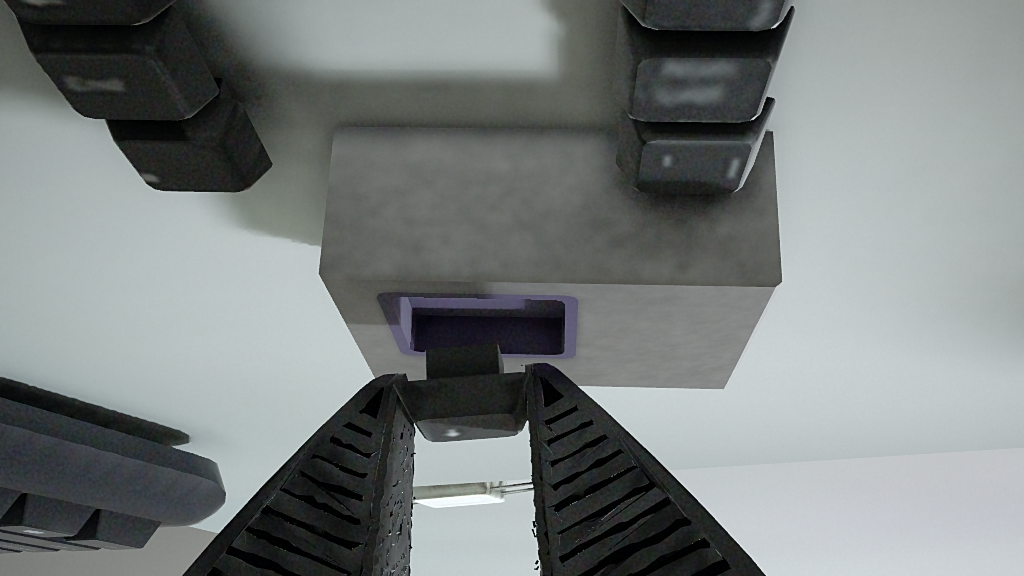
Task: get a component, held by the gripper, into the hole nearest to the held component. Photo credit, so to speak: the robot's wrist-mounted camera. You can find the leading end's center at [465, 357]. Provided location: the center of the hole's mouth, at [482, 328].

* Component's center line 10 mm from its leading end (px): [468, 427]
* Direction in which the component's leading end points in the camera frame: [-0.06, -0.93, 0.35]

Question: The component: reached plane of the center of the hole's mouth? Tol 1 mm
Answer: No
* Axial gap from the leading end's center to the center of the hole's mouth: 5 mm
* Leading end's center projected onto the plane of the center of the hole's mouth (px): [467, 320]
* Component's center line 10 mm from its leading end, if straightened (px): [461, 427]

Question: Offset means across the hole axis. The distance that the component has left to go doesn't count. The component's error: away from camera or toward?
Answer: Toward the camera.

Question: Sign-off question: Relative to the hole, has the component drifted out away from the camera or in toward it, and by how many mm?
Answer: In toward the camera, 3 mm

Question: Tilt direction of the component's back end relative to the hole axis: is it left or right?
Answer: Right

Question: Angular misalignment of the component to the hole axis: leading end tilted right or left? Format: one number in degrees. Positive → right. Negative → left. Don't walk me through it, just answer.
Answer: -5.6
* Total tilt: 5.6°
